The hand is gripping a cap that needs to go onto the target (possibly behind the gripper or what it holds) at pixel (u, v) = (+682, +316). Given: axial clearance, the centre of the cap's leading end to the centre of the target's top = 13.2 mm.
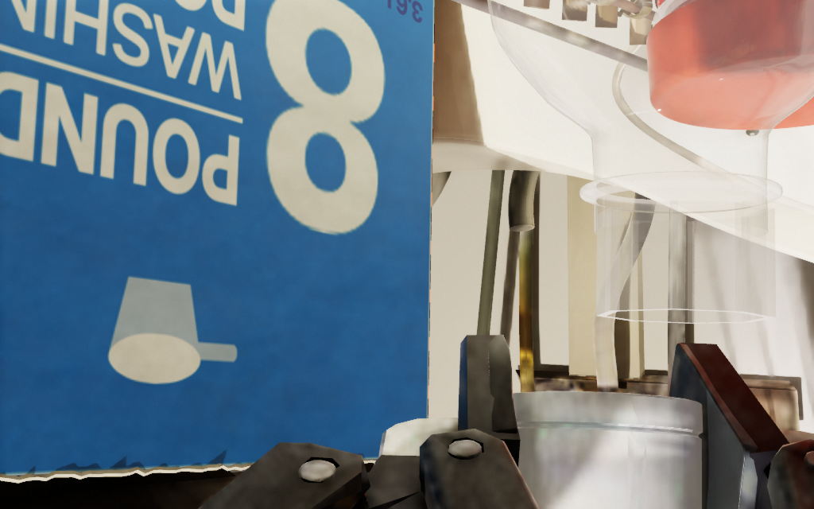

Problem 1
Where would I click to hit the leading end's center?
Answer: (599, 400)
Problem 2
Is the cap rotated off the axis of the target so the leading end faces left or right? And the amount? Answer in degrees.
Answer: Left, 0.5 degrees
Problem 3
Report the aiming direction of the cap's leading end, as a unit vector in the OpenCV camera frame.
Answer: [0.05, -0.97, 0.22]
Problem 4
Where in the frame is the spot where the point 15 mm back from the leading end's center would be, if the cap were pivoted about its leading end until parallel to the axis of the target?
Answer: (598, 498)
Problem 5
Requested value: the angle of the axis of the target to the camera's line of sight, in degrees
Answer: 85.3 degrees
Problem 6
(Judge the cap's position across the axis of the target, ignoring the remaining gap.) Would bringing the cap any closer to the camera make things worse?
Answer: No
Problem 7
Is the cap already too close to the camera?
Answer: No
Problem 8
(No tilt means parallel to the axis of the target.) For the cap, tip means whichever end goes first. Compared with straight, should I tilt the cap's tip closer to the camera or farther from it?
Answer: Closer to the camera.
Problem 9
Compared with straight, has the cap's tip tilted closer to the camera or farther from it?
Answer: Farther from the camera.
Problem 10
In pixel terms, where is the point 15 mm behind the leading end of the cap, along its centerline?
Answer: (599, 498)
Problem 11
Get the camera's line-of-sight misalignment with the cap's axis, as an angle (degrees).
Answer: 85.2 degrees
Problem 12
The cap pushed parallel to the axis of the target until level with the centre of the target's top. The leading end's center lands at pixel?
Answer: (600, 316)
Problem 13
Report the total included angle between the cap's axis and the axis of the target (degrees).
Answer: 4.9 degrees
